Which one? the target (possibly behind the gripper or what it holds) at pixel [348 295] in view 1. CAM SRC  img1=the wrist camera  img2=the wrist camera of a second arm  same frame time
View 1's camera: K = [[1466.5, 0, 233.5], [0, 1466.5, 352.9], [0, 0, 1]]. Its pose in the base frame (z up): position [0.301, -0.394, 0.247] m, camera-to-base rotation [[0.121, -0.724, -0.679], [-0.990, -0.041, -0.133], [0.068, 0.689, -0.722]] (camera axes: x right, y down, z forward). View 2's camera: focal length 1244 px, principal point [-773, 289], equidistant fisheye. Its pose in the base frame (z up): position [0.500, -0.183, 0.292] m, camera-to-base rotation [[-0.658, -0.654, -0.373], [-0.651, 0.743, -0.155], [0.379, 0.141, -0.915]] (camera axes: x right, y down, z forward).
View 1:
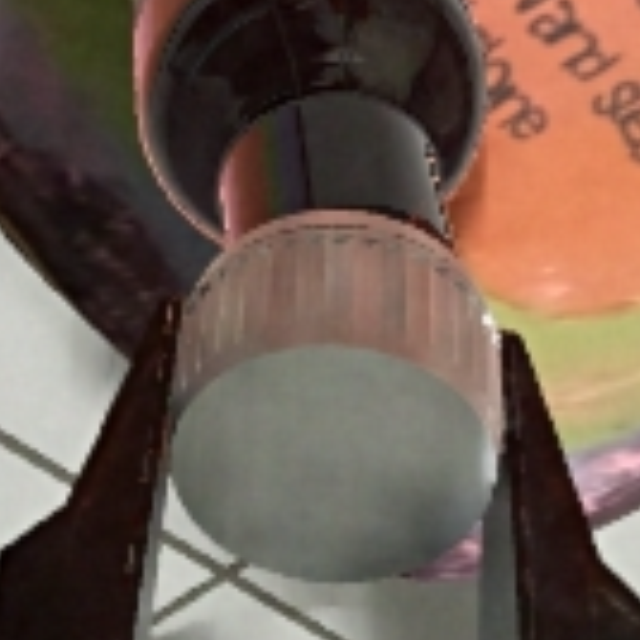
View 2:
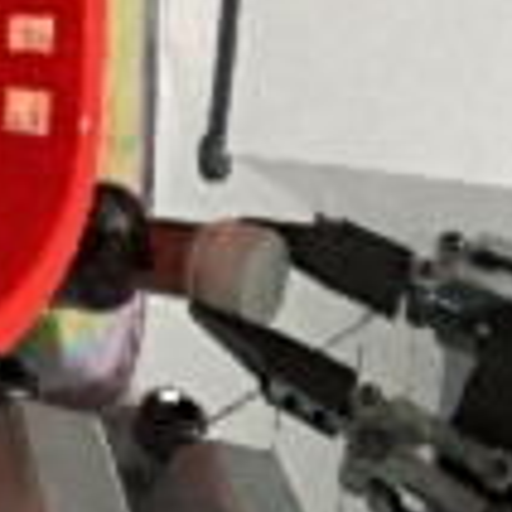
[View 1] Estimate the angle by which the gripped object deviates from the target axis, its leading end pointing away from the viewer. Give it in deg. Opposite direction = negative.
+6
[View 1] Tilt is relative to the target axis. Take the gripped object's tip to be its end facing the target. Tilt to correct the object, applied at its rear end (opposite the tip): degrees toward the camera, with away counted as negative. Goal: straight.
-6°
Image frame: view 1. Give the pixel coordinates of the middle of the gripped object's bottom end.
[337, 334]
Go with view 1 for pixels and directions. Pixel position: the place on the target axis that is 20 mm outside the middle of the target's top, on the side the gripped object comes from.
[374, 431]
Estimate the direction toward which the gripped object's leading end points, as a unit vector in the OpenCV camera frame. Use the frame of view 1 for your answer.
[0.08, -0.63, 0.78]
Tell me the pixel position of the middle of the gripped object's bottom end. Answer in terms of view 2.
[211, 269]
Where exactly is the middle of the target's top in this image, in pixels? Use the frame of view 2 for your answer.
[197, 261]
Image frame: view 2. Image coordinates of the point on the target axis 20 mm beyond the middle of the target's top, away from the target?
[252, 270]
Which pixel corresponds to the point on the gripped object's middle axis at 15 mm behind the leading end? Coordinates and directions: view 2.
[249, 280]
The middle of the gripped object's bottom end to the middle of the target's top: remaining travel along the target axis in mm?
5.9 mm
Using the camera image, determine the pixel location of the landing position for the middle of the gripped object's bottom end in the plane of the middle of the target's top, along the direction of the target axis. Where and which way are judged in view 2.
[195, 267]
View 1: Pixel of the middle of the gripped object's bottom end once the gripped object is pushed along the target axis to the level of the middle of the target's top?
[331, 297]
